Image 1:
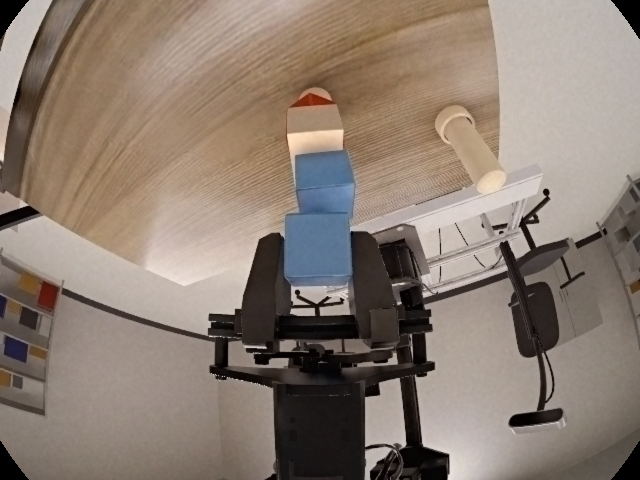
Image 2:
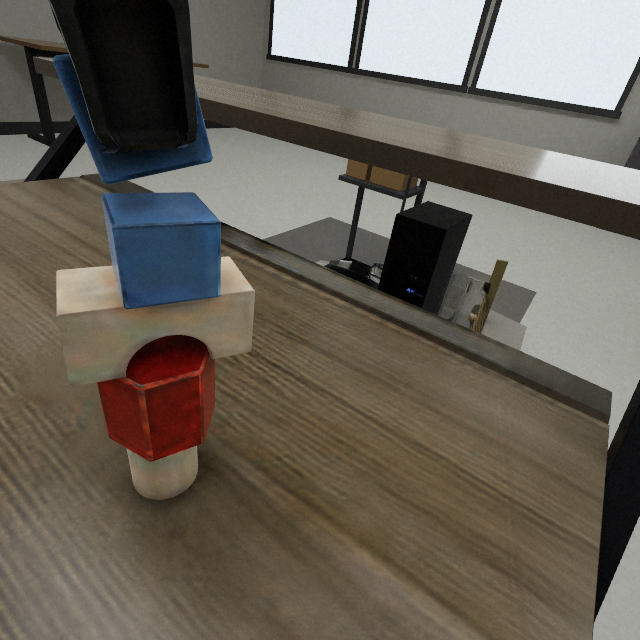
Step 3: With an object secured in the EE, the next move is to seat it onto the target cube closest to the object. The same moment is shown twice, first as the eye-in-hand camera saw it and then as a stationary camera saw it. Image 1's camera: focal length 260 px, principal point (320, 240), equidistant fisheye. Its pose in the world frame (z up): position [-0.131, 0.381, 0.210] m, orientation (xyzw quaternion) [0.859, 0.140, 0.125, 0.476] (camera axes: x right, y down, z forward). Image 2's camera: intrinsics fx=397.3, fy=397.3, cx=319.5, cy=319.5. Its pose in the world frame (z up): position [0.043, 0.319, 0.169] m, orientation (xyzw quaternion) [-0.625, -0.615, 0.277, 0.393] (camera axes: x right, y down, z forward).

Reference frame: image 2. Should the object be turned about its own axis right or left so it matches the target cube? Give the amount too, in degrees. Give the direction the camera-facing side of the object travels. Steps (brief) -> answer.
Across its leading end, its midline runs from (100, 175) to (203, 153)
Matched to the target cube, that would run from (100, 175) to (202, 153)
So it's rolled about 2° left
Final answer: 2 degrees right
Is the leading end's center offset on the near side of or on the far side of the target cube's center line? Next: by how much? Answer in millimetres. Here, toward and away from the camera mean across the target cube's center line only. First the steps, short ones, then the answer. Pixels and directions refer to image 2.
Image 2: leading end at (153, 164), target cube at (159, 206)
Image 1: leading end at (317, 224), target cube at (326, 205)
Let g be the gap along the axis, d the offset away from image 2's camera, and s the offset to the right in image 2
s ≈ -0.6 mm
In image 2 it looks 12.4 mm out along the axis: 0.95 g + 0.32 d = 12.4
In image 1 it looks -5.7 mm across the axis (right is positive): -0.98 d + 0.21 s = -5.7
Solving: g = 11.1 mm, d = 5.7 mm
Final answer: 5.7 mm to the far side
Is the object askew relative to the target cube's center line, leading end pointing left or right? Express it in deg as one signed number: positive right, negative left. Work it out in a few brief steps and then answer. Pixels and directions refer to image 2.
Leading end at (153, 164)
10 mm back along its center line: (142, 128)
If it were straight, that would be at (150, 128)
The difference has a component of 8.9 px left
At about 3.74 px/mm, that's 8.9 / 3.74 = 2.4 mm
Its back end leans asin(2.4 / 10) = 14° that way, so its leading end points right
Final answer: 14
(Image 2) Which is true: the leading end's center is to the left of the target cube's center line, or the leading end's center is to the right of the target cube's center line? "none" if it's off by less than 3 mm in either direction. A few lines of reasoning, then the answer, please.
Leading end at (153, 164), target cube at (159, 206)
Gap along the axis ≈ 11.2 mm
Pushed straight on, it lands at (156, 200)
Its miss has a component of 2.2 px left
Scale that way ≈ 3.41 px/mm
Offset = 2.2 / 3.41 = 0.6 mm
Final answer: none
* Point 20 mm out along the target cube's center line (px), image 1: (330, 238)
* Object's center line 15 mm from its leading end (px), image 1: (317, 253)
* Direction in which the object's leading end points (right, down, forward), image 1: [-0.02, -0.95, 0.30]
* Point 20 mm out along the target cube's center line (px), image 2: (153, 136)
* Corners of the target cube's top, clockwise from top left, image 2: (100, 192), (196, 191), (222, 221), (111, 226)
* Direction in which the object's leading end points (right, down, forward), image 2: [0.10, 0.81, 0.58]
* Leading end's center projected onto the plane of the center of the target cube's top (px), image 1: (315, 206)
